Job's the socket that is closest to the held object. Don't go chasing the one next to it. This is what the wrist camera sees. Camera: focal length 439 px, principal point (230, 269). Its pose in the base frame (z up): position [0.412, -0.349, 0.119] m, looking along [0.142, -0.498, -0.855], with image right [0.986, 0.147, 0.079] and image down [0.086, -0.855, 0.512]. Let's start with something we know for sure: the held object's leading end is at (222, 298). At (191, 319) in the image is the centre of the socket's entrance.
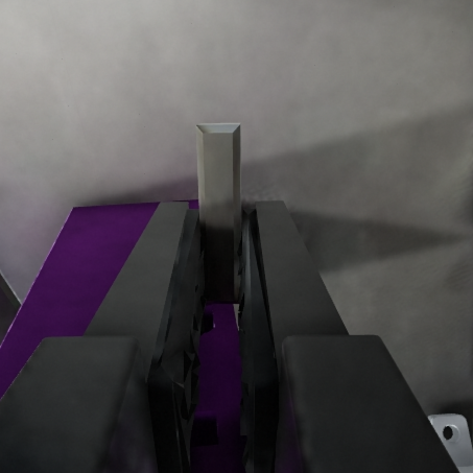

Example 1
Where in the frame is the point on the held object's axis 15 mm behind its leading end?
(220, 206)

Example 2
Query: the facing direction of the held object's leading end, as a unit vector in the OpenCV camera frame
[0.01, 0.93, 0.35]

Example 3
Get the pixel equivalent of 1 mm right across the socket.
5.7

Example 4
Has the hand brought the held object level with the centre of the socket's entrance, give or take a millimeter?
no

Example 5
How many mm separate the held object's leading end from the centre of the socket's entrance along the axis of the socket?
7.0 mm

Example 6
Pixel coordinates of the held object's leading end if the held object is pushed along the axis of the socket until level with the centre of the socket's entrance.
(224, 332)

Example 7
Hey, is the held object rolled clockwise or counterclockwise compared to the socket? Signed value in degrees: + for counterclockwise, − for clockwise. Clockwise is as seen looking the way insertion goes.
-8

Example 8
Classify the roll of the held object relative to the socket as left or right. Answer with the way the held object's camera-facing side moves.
left

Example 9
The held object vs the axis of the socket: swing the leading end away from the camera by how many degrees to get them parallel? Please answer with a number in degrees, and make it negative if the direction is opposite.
+10

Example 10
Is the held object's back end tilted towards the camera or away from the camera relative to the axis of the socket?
away

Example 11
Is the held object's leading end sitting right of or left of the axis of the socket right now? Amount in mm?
right, 5.4 mm

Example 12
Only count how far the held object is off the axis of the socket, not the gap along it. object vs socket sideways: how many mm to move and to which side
5.4 mm, left

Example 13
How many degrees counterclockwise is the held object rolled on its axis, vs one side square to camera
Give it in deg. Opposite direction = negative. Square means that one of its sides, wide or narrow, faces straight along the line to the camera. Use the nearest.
-4

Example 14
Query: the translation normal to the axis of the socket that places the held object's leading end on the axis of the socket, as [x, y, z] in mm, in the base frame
[-5.4, -0.9, -4.2]

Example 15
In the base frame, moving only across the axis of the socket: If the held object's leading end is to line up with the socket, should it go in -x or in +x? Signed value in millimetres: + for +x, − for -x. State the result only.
-5.4

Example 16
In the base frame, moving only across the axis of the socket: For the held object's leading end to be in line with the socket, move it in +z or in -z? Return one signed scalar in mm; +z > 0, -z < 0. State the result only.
-4.2

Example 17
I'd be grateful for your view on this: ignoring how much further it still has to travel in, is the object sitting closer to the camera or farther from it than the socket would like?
closer

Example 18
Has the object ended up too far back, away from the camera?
No

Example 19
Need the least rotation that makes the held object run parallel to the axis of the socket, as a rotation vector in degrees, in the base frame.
[10, 2, 1]

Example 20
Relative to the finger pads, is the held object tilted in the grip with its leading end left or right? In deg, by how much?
0°

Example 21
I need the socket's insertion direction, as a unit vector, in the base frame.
[0.17, -0.99, 0.00]
